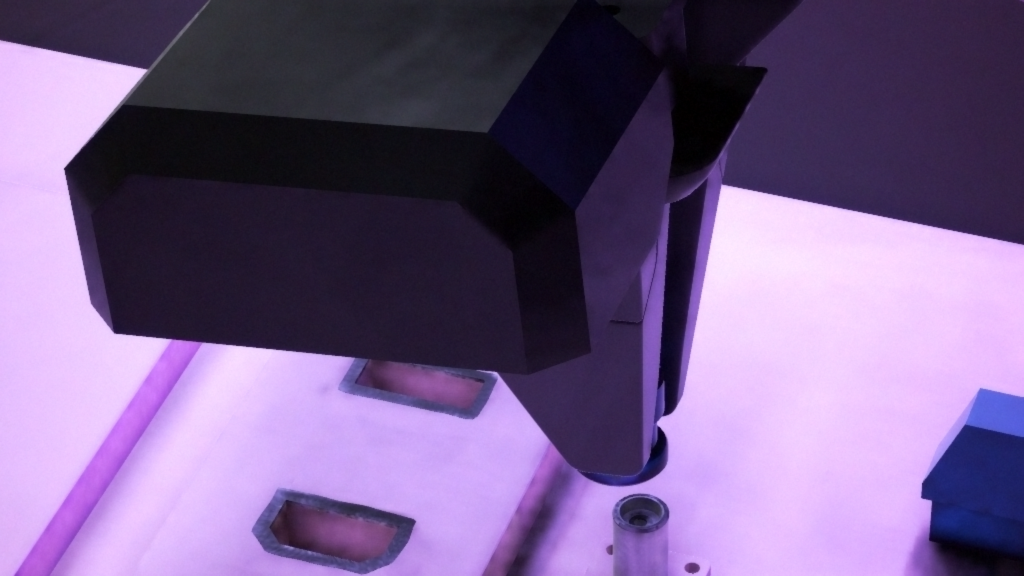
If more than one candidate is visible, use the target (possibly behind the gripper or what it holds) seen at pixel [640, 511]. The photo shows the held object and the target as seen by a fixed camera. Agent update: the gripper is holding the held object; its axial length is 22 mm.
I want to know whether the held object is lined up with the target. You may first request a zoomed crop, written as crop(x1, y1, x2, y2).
crop(520, 346, 750, 576)
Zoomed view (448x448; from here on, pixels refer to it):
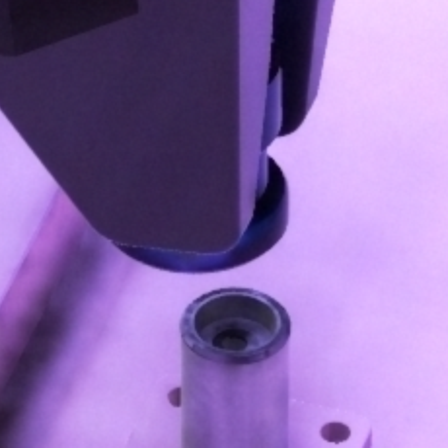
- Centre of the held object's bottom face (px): (195, 221)
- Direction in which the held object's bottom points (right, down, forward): [0.03, 0.84, 0.55]
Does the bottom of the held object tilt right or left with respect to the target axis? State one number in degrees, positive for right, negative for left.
+0.8
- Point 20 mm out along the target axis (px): (237, 120)
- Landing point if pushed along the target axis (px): (194, 383)
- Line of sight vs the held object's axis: 54.1 deg
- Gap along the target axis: 16.1 mm
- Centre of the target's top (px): (235, 321)
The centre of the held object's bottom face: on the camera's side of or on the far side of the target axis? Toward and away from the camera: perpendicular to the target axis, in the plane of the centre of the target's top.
Camera's side
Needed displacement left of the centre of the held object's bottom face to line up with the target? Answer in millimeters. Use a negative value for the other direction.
-3.0
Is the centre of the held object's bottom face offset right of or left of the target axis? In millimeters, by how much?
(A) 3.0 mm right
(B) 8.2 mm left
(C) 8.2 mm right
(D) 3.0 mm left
D
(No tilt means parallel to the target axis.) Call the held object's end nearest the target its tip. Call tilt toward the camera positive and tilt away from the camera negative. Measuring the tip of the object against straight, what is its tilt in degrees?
+5.5°
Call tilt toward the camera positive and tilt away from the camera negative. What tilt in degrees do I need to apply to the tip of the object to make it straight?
-5.5°
